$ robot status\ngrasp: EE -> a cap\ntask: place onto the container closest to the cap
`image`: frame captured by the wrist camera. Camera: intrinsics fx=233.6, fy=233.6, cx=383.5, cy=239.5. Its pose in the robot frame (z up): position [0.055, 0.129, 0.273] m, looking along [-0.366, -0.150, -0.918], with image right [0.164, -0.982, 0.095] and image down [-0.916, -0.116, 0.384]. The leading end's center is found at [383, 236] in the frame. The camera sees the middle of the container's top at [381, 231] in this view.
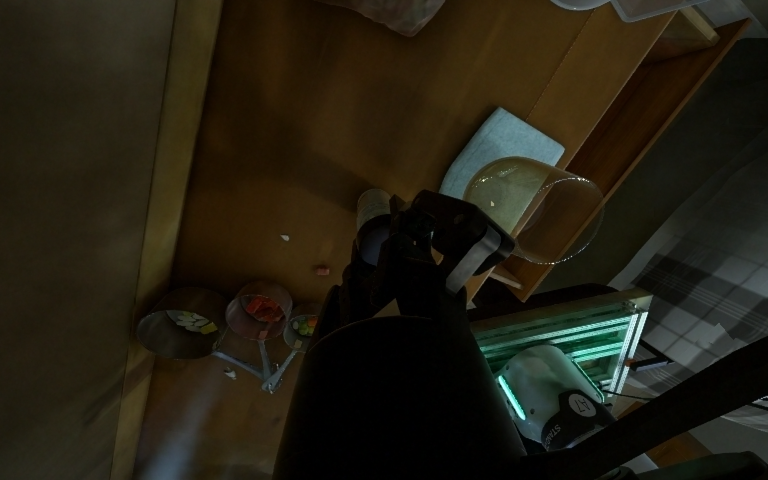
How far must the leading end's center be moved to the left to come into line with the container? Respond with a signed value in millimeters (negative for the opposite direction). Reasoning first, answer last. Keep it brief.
Leading end at [383, 236], container at [381, 231]
Gap along the axis ≈ 13.6 mm
Pushed straight on, it lands at [381, 230]
Its miss has a component of 0.7 px to the right
Scale that way ≈ 1.17 px/mm
Offset = 0.7 / 1.17 = 0.6 mm
Answer: 0.6
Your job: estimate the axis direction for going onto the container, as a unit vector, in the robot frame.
[0.00, 0.00, -1.00]
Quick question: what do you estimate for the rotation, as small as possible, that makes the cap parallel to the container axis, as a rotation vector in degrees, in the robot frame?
[-13, 18, 0]
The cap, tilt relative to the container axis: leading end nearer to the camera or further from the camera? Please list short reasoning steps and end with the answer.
Leading end at [383, 236]
10 mm back along its center line: [386, 244]
If it were straight, that would be at [384, 241]
The difference has a component of 4.4 px further from the camera
At about 1.2 px/mm, that's 4.4 / 1.2 = 3.7 mm
Its back end leans asin(3.7 / 10) = 22° that way, so its leading end points nearer to the camera
Answer: nearer
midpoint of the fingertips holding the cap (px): [382, 223]
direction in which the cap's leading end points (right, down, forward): [-0.26, -0.66, 0.70]
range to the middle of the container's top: 19.9 cm
